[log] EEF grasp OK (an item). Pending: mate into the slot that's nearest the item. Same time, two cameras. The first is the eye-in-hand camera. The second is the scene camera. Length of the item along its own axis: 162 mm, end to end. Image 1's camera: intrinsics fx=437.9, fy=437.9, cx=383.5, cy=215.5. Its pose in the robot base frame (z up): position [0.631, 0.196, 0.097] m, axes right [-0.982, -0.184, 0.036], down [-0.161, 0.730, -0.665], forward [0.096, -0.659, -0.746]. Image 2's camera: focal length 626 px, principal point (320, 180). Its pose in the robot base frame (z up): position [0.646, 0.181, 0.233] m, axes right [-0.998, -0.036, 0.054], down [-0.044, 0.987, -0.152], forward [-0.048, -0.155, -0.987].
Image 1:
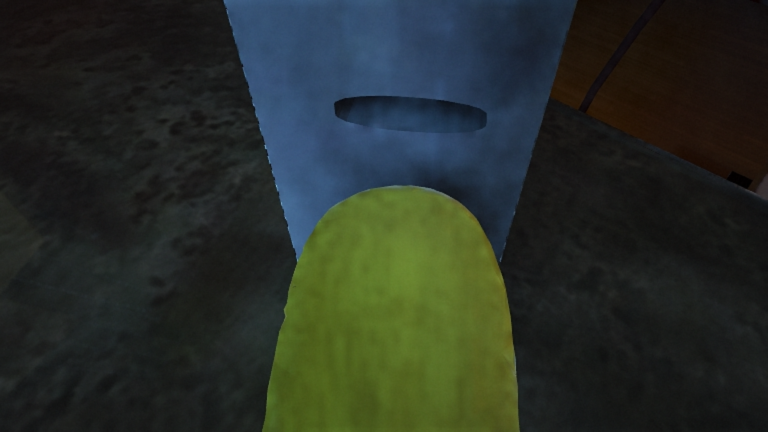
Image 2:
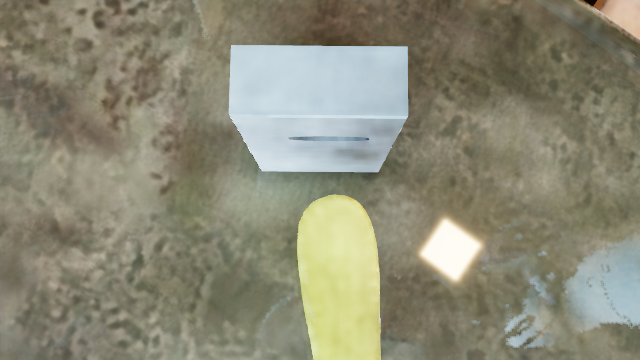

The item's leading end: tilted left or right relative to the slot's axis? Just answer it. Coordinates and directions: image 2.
Left
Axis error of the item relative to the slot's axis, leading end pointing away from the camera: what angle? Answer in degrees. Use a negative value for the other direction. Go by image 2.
-1
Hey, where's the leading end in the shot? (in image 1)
(398, 189)
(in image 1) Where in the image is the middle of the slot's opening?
(409, 114)
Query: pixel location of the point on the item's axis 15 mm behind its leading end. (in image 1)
(398, 293)
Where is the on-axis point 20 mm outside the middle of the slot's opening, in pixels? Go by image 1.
(388, 211)
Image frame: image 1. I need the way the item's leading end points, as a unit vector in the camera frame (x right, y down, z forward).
[0.03, -0.76, 0.65]
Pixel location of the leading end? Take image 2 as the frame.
(330, 194)
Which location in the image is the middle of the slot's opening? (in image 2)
(329, 138)
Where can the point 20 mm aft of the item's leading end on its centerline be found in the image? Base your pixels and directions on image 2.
(339, 266)
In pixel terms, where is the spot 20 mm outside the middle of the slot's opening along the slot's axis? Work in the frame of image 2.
(328, 208)
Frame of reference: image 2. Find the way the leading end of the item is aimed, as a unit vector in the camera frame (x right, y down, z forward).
[-0.12, -0.98, 0.13]
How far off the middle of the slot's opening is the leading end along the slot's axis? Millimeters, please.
16.2 mm
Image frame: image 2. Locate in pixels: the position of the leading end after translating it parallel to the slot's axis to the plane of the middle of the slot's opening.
(331, 138)
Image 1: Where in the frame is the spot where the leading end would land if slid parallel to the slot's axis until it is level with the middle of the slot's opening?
(413, 114)
